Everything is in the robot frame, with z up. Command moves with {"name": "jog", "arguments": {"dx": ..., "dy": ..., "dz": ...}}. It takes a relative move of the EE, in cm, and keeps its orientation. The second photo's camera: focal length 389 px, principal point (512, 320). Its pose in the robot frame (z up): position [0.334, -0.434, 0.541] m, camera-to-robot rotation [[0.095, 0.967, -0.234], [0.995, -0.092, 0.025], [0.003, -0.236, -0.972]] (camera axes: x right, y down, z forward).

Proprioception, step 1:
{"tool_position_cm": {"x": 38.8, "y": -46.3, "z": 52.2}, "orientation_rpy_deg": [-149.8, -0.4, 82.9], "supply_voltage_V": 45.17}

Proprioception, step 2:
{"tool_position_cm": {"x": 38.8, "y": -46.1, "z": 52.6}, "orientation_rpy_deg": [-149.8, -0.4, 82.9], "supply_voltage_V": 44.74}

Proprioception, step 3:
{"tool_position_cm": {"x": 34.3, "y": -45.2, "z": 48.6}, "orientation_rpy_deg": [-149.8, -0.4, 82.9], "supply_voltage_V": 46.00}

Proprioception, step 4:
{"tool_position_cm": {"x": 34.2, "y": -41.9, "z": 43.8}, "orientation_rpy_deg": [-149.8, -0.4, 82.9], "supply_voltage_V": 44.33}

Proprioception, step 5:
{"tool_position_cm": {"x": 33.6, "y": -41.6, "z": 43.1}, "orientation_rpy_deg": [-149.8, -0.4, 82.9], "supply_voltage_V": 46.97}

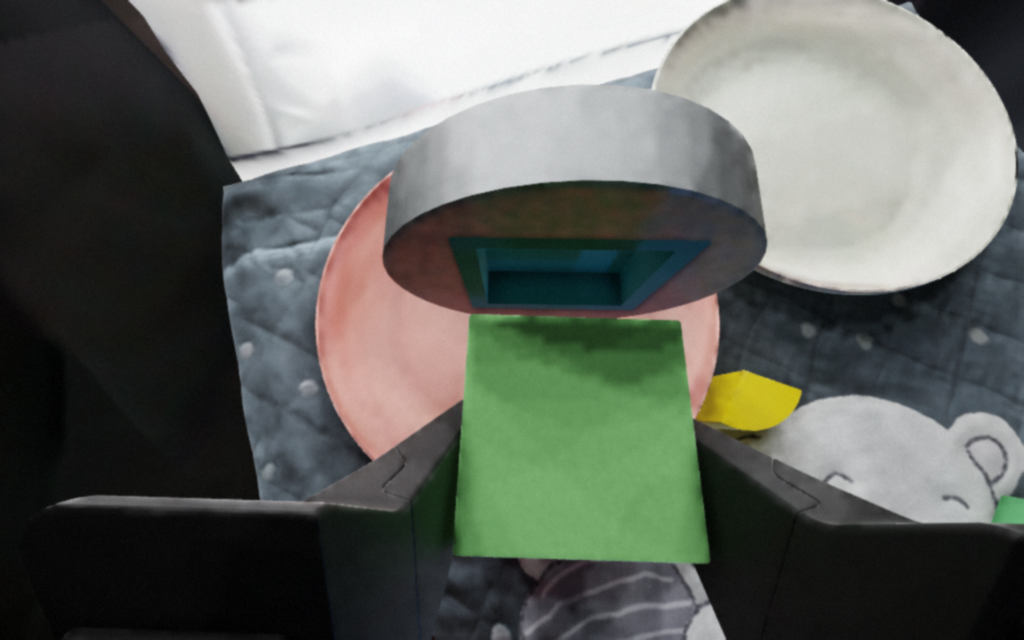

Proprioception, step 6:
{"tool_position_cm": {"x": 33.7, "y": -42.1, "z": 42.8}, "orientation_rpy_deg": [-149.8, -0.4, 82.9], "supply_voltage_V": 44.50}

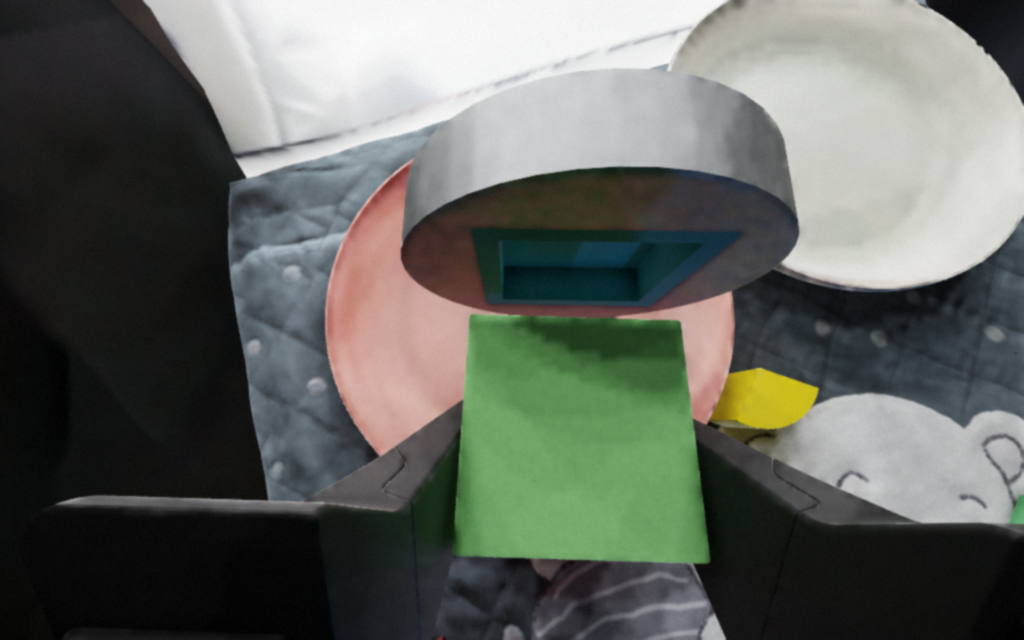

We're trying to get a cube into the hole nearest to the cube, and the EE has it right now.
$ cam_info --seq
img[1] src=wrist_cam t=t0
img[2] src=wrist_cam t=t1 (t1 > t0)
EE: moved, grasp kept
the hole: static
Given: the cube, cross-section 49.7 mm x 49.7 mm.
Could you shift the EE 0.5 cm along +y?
{"name": "jog", "arguments": {"dx": 0.0, "dy": 0.5, "dz": 0.0}}
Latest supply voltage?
44.50 V
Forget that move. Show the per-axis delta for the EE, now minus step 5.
{"x": 0.1, "y": -0.5, "z": -0.3}
